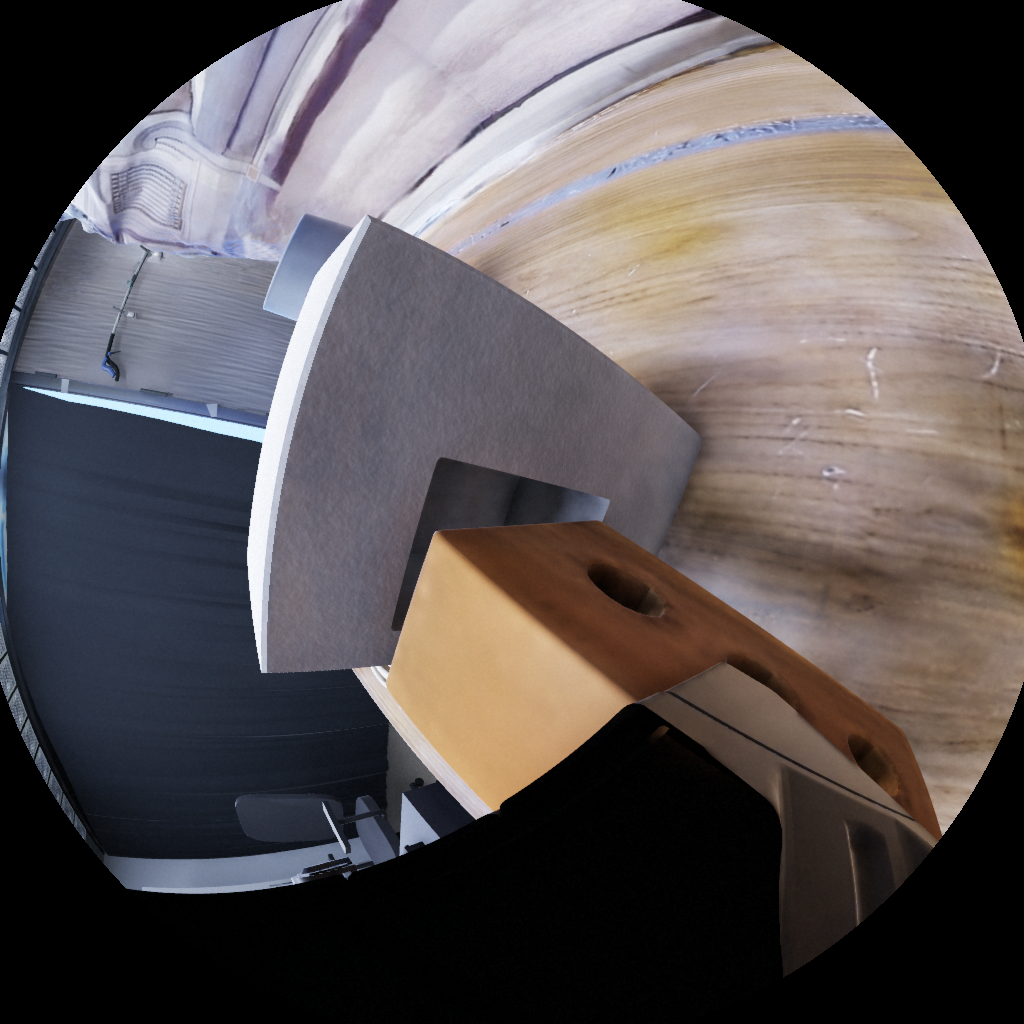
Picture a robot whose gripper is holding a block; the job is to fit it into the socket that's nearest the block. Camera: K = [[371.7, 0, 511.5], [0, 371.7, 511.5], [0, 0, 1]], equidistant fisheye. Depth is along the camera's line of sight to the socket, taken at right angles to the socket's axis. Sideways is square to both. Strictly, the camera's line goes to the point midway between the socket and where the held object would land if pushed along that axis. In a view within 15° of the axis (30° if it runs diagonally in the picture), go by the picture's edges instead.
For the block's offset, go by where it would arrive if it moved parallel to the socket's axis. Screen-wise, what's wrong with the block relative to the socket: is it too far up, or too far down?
It's too far down on the screen.
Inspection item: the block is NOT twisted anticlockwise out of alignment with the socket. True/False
False
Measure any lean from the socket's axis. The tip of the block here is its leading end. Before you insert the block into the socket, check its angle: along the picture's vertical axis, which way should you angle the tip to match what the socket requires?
Down
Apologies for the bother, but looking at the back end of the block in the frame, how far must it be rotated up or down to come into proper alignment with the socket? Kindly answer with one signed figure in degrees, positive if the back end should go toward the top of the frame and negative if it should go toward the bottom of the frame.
+2°
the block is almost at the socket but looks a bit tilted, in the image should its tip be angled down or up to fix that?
its tip should be angled down.
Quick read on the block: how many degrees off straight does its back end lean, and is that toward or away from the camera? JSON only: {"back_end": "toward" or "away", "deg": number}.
{"back_end": "away", "deg": 13}
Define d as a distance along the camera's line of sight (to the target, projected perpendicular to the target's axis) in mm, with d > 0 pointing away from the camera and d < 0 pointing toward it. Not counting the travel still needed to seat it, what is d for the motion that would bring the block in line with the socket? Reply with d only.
7.0
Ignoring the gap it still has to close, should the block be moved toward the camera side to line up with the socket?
No
